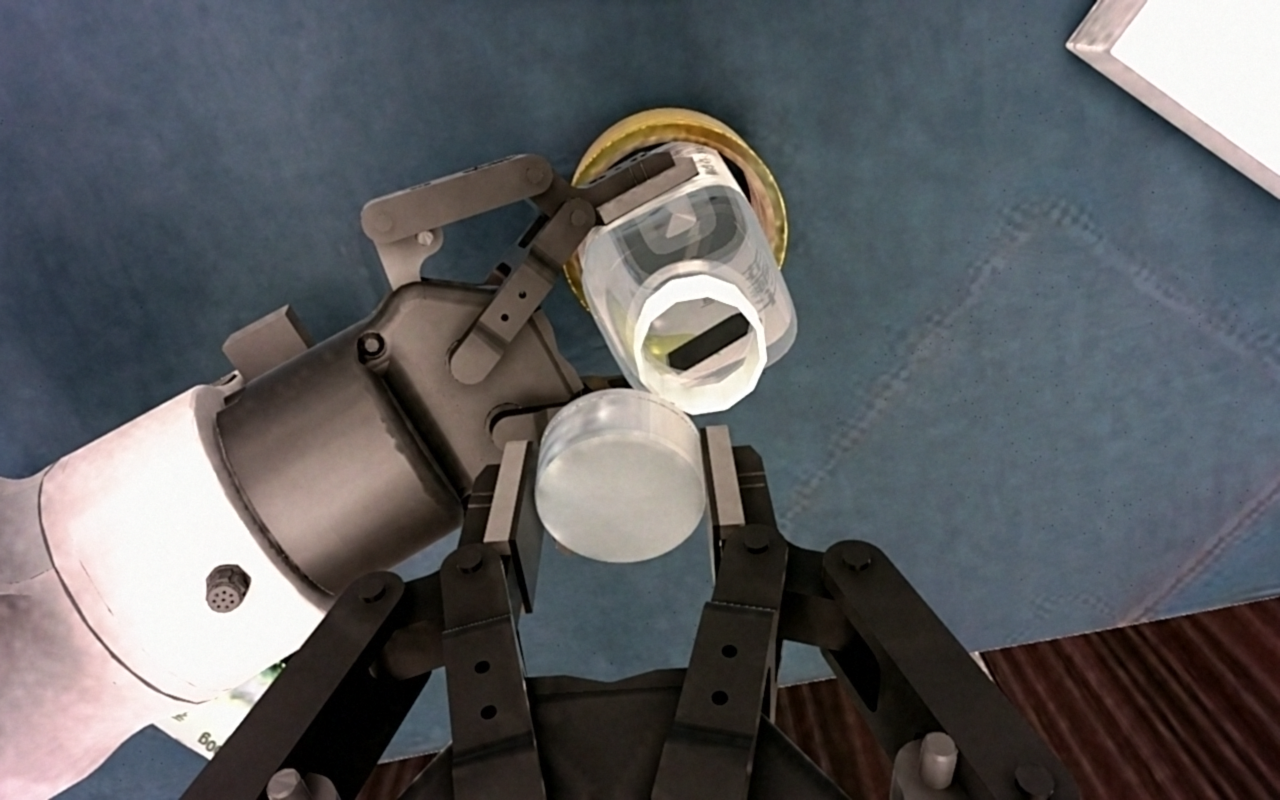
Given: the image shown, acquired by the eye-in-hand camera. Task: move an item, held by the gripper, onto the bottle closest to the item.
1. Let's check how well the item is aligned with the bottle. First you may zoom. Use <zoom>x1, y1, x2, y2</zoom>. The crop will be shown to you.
<zoom>430, 190, 860, 620</zoom>
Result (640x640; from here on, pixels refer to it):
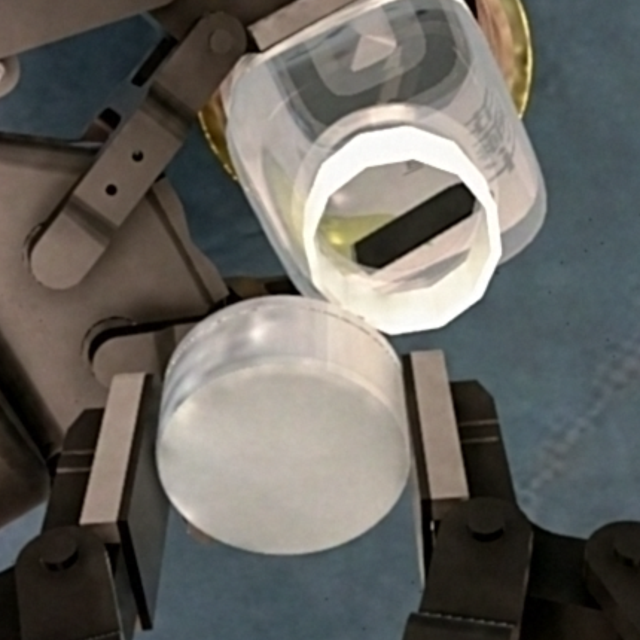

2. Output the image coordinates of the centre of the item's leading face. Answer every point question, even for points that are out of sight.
(285, 395)

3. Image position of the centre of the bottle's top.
(402, 245)

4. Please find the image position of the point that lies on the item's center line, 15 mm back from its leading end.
(283, 453)

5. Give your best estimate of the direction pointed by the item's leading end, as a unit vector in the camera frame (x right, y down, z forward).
[0.00, -0.55, 0.83]

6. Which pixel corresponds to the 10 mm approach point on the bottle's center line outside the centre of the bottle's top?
(406, 266)

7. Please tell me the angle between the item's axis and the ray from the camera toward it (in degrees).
38°

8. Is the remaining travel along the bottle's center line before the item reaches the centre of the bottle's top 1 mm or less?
no

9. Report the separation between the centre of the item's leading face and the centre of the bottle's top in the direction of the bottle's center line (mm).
20.3 mm

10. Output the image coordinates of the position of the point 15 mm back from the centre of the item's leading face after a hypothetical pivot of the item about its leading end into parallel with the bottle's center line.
(283, 441)

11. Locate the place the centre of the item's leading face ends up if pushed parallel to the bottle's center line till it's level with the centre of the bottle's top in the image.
(286, 342)

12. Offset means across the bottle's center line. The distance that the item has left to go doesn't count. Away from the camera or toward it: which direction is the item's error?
Away from the camera.

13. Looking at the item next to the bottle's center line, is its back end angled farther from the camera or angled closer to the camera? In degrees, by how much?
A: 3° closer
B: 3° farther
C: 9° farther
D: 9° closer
C

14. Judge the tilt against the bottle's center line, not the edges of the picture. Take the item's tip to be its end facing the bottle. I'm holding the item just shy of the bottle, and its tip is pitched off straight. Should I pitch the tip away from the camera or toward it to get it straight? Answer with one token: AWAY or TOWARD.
AWAY
